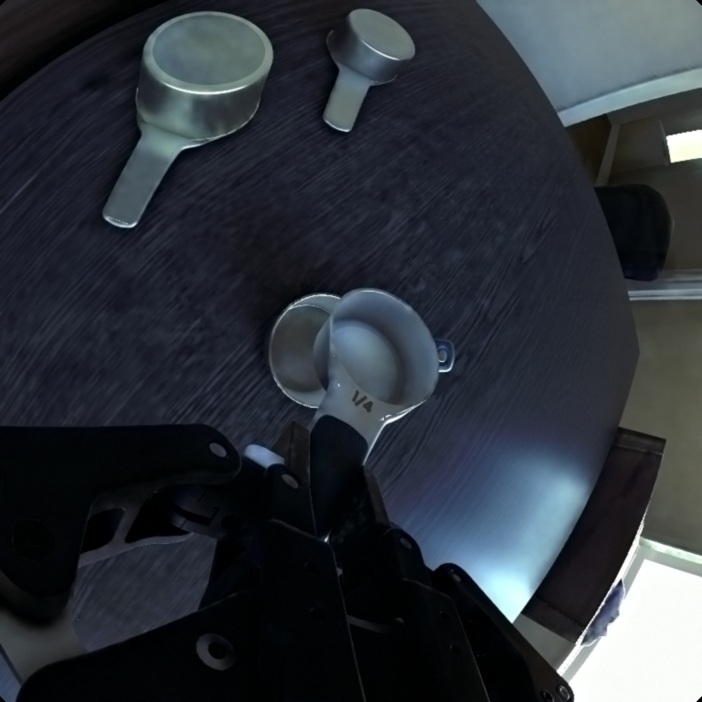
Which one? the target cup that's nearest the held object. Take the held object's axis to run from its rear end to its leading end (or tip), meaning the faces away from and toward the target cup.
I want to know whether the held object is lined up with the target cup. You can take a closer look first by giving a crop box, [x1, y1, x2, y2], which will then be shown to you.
[180, 250, 430, 500]
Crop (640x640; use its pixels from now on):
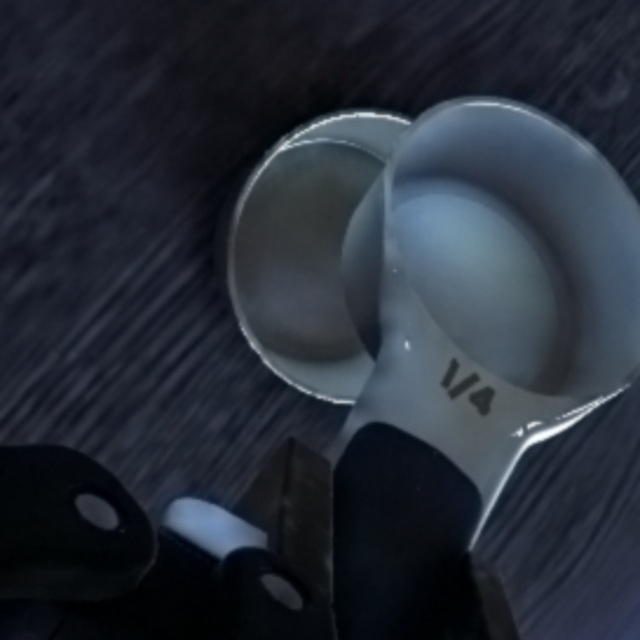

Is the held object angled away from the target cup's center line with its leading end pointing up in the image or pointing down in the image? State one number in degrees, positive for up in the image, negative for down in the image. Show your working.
Leading end at (465, 294)
20 mm back along its center line: (522, 251)
If it were straight, that would be at (522, 304)
The difference has a component of 52.2 px up in the image
At about 5.59 px/mm, that's 52.2 / 5.59 = 9.3 mm
Its rear end leans asin(9.3 / 20) = 28° that way, so its leading end points down in the image
Answer: -28

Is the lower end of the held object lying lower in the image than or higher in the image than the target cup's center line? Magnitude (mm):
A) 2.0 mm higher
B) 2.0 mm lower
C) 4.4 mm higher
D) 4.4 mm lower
D

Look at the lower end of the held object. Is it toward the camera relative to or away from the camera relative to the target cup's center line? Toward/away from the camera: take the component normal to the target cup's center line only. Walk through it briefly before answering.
Leading end at (465, 294), target cup at (371, 257)
Gap along the axis ≈ 27.7 mm
Pushed straight in, it lands at (403, 282)
Its miss has a component of 35.6 px away from the camera
Scale that way ≈ 4.04 px/mm
Offset = 35.6 / 4.04 = 8.8 mm
Answer: Away

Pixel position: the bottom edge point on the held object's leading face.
(478, 428)

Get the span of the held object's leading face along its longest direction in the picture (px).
276 px

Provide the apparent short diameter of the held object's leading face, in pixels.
213 px

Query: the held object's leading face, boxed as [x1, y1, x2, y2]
[338, 172, 575, 428]

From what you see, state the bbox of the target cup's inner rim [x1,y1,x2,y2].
[233, 115, 492, 396]

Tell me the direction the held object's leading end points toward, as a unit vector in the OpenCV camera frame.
[-0.49, 0.41, 0.77]

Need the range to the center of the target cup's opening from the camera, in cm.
19.2 cm

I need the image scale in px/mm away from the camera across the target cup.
4.1

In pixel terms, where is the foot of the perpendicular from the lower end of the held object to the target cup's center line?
(430, 265)
